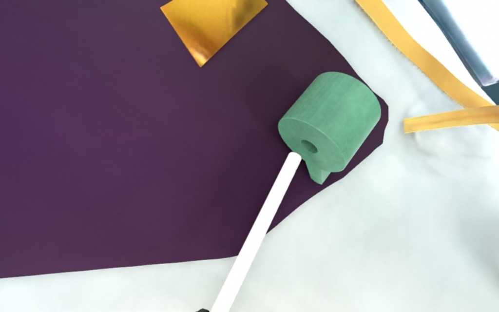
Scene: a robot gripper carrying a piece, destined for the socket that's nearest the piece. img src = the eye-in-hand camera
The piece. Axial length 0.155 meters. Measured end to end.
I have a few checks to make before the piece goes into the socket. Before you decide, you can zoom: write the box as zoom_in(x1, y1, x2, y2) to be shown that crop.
zoom_in(250, 80, 350, 180)
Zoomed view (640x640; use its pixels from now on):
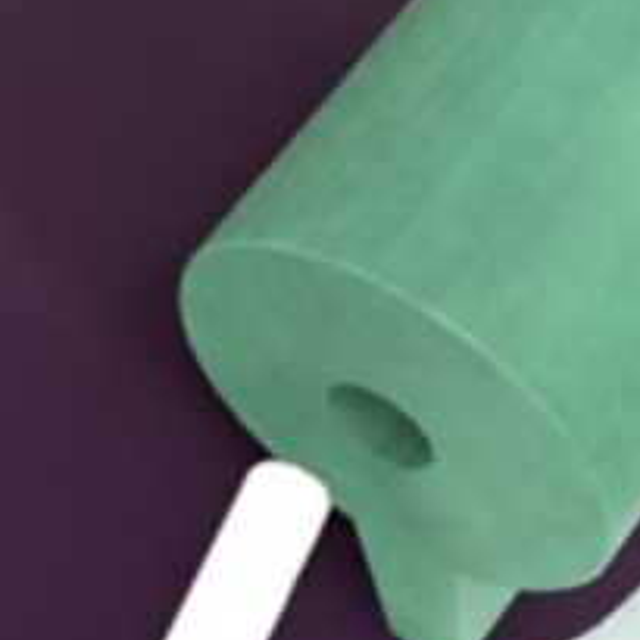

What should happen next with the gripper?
Swing the piece's rear end 11° left, pivoting on its leading end. Move the piece 3.3 mm right. Then slide it straight in.
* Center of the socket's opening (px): (379, 427)
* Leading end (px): (293, 480)
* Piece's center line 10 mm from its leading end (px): (251, 567)
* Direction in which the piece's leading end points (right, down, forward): [0.46, -0.84, 0.29]
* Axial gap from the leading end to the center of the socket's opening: 10.0 mm
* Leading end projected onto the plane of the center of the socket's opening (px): (352, 406)
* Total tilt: 11°
